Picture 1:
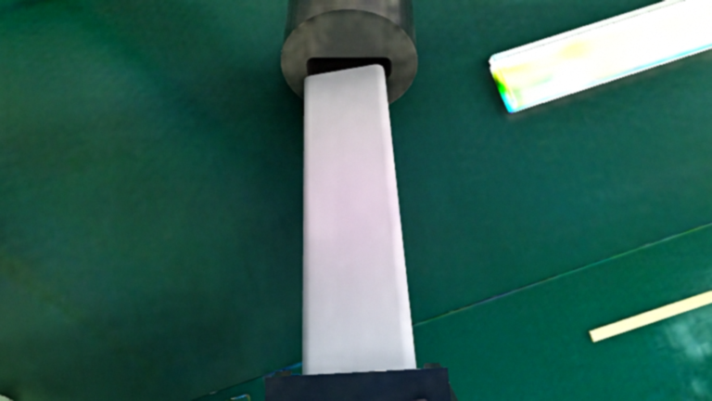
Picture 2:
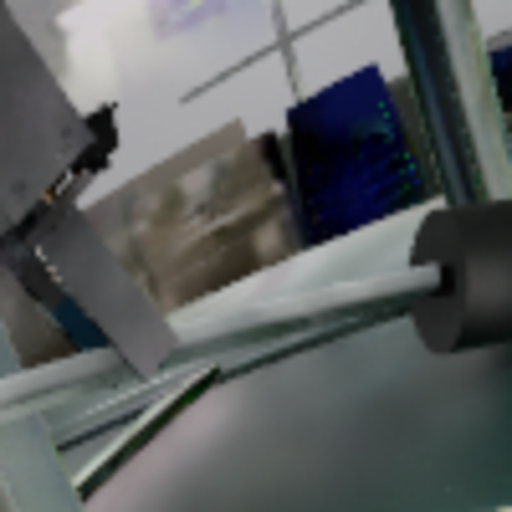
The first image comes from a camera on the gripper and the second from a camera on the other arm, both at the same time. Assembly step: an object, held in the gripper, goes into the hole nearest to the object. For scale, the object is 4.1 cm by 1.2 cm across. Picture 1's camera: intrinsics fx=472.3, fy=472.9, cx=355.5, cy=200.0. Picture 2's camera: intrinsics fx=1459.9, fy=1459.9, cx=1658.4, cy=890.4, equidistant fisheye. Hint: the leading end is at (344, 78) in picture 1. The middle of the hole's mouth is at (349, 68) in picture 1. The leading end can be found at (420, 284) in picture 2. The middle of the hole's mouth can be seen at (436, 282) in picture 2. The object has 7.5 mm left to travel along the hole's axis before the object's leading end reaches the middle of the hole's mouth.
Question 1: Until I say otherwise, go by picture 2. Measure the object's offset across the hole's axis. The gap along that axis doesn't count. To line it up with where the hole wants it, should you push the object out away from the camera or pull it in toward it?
Pull in

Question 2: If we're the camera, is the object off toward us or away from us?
away from us

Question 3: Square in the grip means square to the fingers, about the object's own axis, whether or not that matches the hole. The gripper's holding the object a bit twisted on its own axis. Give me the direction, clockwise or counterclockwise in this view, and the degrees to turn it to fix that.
Clockwise, 10°

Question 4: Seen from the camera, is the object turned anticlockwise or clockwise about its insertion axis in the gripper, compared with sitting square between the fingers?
Anticlockwise

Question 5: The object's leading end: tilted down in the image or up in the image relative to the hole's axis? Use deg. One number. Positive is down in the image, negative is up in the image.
-1

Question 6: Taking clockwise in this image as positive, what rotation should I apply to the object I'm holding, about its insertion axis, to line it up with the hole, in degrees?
+10°

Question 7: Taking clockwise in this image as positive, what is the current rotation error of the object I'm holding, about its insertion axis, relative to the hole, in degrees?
-10°

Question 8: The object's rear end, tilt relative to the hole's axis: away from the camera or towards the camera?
towards
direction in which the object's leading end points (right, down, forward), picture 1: [-0.05, -0.87, 0.49]
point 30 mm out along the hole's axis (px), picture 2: (382, 292)
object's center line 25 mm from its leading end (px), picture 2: (377, 294)
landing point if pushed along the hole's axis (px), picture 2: (434, 282)
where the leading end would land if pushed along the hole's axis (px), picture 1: (344, 68)

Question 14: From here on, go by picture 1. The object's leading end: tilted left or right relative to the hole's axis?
left

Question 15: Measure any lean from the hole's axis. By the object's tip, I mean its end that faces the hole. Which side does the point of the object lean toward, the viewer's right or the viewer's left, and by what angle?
The viewer's left, 3°
